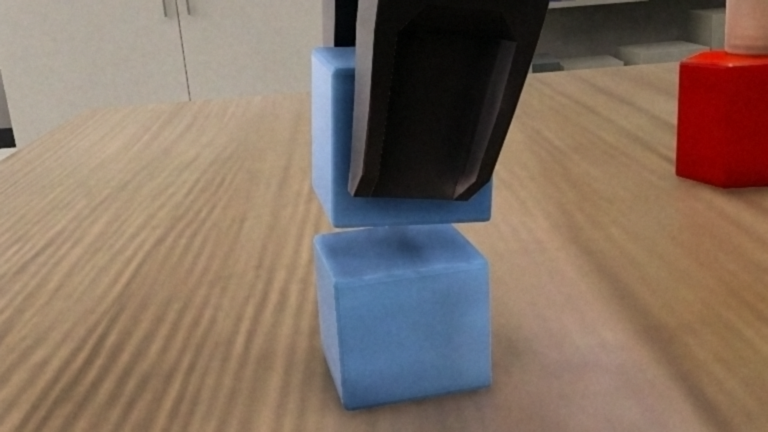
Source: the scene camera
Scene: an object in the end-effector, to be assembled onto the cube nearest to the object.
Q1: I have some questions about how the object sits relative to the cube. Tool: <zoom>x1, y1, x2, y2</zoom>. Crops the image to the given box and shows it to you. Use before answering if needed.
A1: <zoom>240, 72, 600, 432</zoom>
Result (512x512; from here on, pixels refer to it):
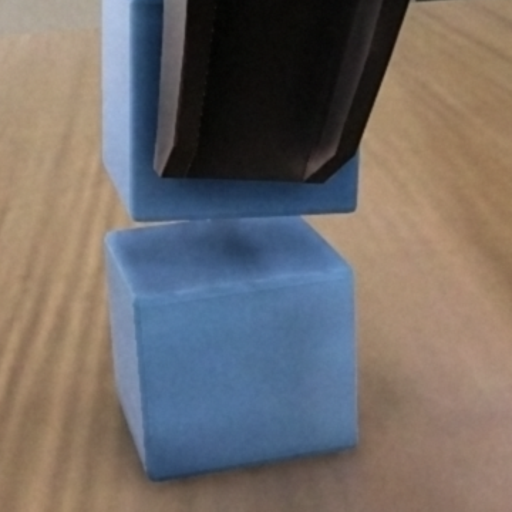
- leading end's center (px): [221, 186]
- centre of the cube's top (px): [220, 245]
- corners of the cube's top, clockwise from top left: [102, 228], [295, 202], [356, 265], [131, 297]
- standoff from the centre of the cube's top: 9.0 mm
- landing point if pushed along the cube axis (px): [226, 250]
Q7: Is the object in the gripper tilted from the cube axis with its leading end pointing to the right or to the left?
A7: left
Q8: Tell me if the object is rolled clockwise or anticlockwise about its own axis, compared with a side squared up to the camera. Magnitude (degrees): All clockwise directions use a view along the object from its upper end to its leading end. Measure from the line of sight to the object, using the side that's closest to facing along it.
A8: anticlockwise, 13.1 degrees
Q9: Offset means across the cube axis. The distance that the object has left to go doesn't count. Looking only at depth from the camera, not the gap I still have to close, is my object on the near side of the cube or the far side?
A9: It's on the near side.
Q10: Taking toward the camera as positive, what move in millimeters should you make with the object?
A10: -2.0 mm
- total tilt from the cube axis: 5.4 degrees
